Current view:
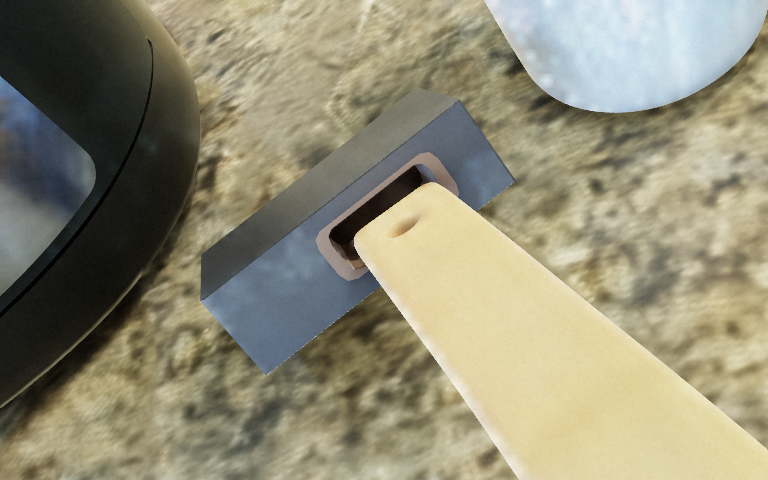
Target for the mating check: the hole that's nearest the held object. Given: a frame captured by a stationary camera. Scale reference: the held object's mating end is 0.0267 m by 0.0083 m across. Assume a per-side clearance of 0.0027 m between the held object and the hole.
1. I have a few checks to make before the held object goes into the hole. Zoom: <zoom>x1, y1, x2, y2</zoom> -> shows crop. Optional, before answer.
<zoom>250, 100, 510, 360</zoom>
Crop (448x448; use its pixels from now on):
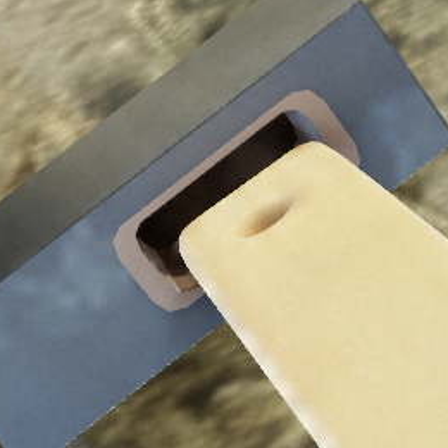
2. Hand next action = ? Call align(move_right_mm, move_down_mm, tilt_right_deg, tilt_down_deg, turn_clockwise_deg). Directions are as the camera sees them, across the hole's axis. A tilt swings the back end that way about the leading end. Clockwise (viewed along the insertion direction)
align(-1.6, 0.5, 0, -1, -2)
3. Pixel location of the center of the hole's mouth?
(238, 201)
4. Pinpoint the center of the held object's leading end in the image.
(254, 203)
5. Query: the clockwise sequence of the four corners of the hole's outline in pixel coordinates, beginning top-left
(126, 232), (296, 100), (347, 171), (181, 300)
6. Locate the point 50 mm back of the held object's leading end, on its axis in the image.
(347, 301)
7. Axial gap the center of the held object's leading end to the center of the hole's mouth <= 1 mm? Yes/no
no
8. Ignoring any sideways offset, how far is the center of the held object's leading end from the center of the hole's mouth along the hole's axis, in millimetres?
4.2 mm
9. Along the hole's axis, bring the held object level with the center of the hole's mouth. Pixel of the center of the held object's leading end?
(248, 198)
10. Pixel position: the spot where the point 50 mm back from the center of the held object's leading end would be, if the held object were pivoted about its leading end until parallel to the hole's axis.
(344, 293)
